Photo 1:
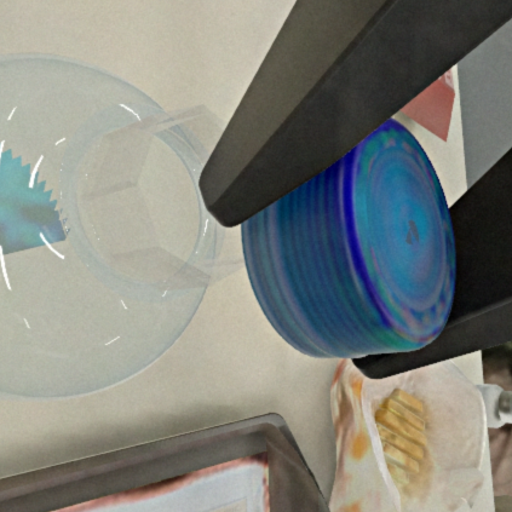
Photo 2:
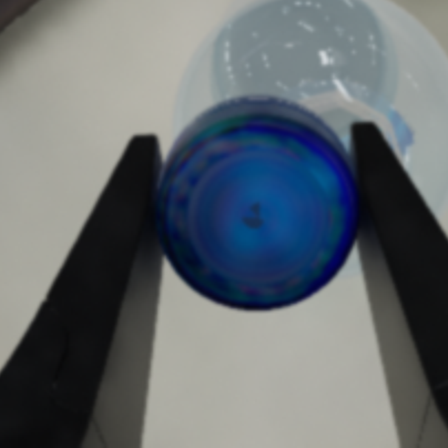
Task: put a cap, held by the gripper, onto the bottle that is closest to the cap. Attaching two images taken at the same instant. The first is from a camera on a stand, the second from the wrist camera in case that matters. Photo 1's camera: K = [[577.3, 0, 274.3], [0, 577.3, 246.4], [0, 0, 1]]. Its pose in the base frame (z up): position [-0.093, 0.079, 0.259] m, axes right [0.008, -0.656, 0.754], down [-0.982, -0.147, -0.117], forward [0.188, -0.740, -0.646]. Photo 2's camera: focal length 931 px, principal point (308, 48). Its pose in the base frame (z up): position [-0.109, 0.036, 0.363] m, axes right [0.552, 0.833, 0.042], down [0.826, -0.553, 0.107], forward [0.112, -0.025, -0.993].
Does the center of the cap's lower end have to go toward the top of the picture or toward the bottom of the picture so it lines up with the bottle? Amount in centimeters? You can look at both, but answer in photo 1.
1.1 cm up
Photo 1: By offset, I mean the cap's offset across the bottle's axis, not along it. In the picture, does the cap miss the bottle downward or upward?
It misses downward in the picture.
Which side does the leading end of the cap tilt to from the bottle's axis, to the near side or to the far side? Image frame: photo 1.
Near side
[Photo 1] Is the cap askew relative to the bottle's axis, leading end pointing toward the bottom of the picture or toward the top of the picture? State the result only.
Down
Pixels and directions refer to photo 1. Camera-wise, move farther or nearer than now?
Nearer
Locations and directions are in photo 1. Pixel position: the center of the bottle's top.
(206, 193)
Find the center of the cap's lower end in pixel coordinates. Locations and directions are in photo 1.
(314, 247)
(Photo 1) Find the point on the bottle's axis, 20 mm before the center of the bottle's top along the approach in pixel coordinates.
(313, 165)
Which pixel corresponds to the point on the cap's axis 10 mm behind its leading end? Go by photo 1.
(373, 235)
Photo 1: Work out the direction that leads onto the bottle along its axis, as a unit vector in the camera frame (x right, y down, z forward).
[-0.75, 0.12, 0.65]
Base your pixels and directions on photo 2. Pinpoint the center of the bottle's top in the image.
(333, 173)
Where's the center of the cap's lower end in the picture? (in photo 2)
(258, 187)
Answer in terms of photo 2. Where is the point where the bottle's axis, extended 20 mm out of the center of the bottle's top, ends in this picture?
(341, 203)
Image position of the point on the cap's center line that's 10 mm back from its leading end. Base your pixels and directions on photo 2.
(258, 206)
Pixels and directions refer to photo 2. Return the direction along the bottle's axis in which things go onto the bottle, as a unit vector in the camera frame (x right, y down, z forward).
[-0.04, -0.11, 0.99]
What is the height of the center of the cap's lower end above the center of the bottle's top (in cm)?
1.2
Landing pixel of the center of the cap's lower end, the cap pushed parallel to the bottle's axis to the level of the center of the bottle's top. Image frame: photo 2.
(258, 170)
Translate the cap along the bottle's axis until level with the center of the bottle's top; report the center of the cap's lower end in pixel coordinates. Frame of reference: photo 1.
(255, 256)
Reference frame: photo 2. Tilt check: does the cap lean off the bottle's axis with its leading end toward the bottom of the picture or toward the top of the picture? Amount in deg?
3° up
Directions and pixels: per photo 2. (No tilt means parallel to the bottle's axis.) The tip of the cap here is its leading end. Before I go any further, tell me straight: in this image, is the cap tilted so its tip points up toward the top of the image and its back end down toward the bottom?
Yes
